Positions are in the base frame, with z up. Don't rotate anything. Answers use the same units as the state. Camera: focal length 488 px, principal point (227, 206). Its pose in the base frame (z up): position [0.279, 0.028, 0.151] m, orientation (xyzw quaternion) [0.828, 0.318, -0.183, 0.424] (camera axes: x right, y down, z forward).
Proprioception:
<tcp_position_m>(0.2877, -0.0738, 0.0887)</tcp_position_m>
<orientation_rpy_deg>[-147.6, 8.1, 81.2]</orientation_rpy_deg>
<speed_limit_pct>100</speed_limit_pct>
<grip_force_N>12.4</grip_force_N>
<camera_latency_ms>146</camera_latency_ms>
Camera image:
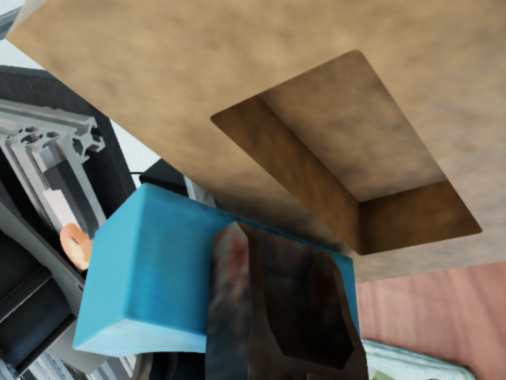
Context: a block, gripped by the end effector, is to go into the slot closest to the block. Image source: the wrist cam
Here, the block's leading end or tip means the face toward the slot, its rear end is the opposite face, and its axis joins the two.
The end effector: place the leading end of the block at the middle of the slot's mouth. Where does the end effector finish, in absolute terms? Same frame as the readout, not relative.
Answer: (0.2982, -0.0381, 0.0766)

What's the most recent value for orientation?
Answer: [-147.6, 8.1, 81.2]

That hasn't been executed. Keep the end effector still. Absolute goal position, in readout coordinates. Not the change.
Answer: (0.2877, -0.0738, 0.0887)
